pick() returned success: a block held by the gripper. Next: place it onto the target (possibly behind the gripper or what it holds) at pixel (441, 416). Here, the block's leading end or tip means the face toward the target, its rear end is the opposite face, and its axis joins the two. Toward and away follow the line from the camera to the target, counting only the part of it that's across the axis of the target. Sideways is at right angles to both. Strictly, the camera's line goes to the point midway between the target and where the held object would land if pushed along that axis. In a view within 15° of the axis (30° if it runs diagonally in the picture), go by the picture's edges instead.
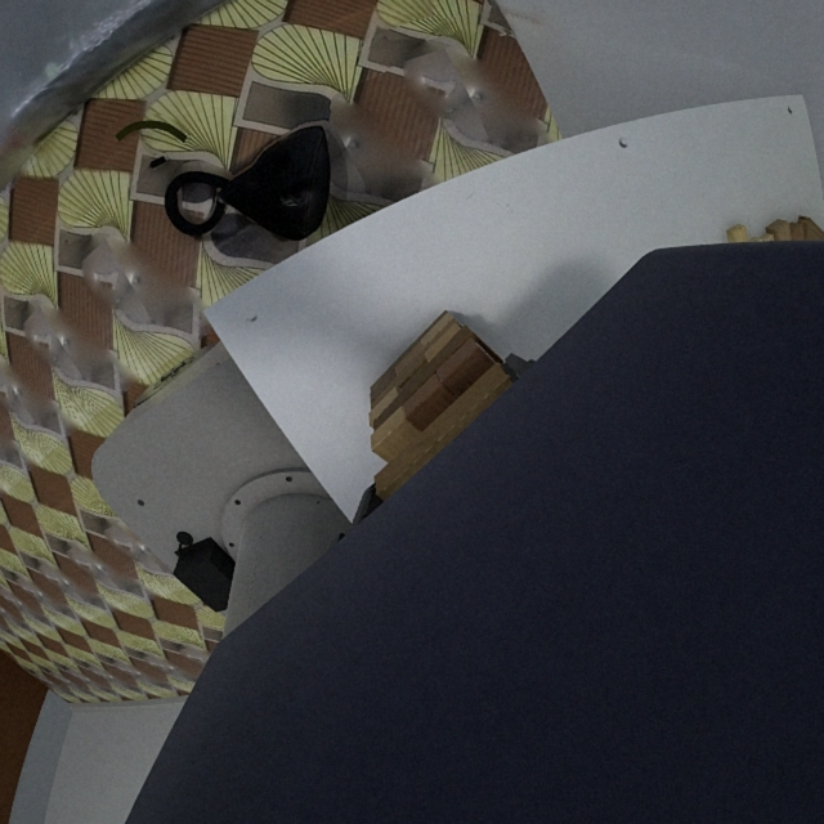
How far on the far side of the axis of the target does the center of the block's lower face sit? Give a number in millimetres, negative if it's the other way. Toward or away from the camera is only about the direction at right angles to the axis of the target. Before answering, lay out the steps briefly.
Leading end at [451, 437], target at [441, 416]
Gap along the axis ≈ 20.9 mm
Pushed straight on, it lands at [441, 413]
Its miss has a component of 3.2 px to the near side
Scale that way ≈ 2.0 px/mm
Offset = 3.2 / 2.0 = 1.6 mm
So: -1.6
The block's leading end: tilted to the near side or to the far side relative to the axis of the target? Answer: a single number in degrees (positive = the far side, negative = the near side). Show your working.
Leading end at [451, 437]
10 mm back along its center line: [456, 451]
If it were straight, that would be at [456, 451]
The difference has a component of 0.4 px to the far side
At about 2.21 px/mm, that's 0.4 / 2.21 = 0.2 mm
Its rear end leans asin(0.2 / 10) = 1° that way, so its leading end points to the near side
So: -1
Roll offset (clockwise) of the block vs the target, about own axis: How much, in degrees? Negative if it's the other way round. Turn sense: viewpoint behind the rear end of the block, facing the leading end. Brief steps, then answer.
Across its leading end, its midline runs from [392, 490] to [514, 379]
Matched to the target, that would run from [393, 490] to [514, 378]
So it's rolled about 1° clockwise
So: 1
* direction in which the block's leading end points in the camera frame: [-0.13, -0.47, 0.87]
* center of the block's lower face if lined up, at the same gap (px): [451, 441]
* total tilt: 1°
